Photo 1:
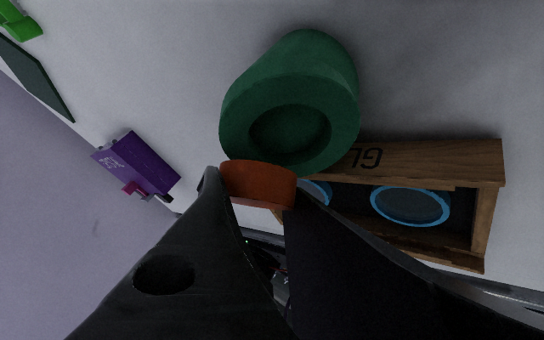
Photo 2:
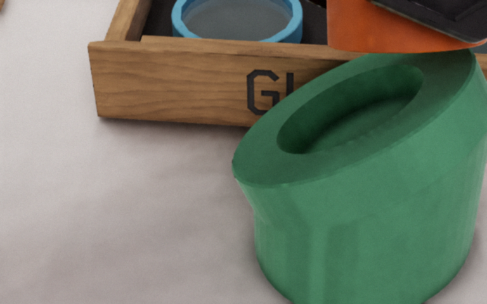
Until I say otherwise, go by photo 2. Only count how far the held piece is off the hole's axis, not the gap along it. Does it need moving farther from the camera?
Yes.
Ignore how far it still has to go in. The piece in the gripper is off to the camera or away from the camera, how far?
To the camera, 1 mm.
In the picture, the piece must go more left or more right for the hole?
More left
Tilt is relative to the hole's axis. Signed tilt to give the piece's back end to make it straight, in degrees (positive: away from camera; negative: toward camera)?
-10°
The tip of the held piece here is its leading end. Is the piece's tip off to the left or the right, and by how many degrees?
The left, 25°
